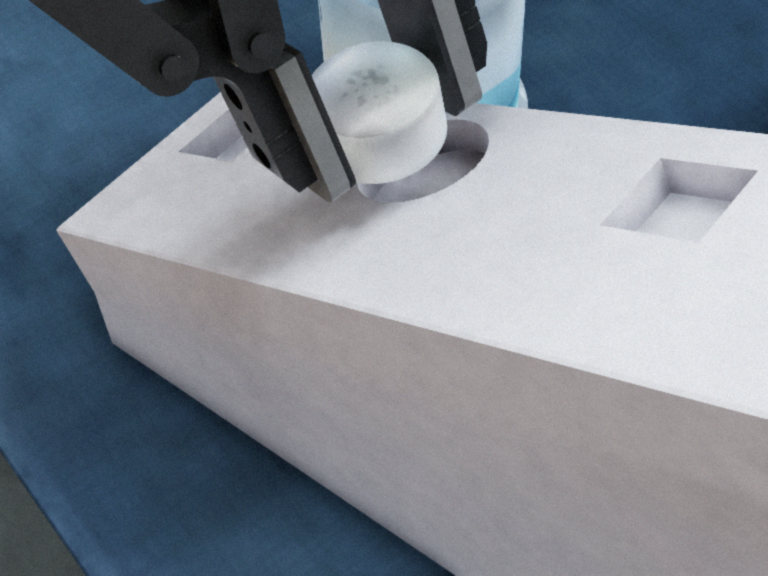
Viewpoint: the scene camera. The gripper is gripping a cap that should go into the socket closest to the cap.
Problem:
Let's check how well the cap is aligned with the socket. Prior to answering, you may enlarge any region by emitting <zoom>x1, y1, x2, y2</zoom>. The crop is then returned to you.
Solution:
<zoom>260, 30, 600, 370</zoom>
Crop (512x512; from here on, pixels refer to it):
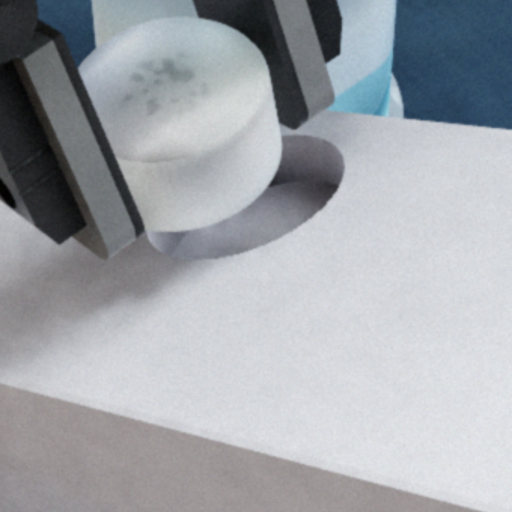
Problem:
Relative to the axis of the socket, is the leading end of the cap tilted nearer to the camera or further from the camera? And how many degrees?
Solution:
18 degrees further
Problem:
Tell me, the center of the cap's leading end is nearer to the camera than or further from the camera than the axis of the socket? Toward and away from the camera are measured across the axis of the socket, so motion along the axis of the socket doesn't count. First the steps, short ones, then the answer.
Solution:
Leading end at [182, 157], socket at [244, 195]
Gap along the axis ≈ 11.6 mm
Pushed straight in, it lands at [209, 219]
Its miss has a component of 8.4 px nearer to the camera
Scale that way ≈ 3.18 px/mm
Offset = 8.4 / 3.18 = 2.6 mm
Answer: Nearer
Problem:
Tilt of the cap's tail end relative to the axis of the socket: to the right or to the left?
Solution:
Right
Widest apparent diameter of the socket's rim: 210 px
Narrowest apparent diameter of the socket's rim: 102 px
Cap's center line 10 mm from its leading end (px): [171, 110]
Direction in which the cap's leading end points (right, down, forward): [0.16, 0.60, 0.78]
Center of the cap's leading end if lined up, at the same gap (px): [218, 132]
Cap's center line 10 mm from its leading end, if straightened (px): [158, 101]
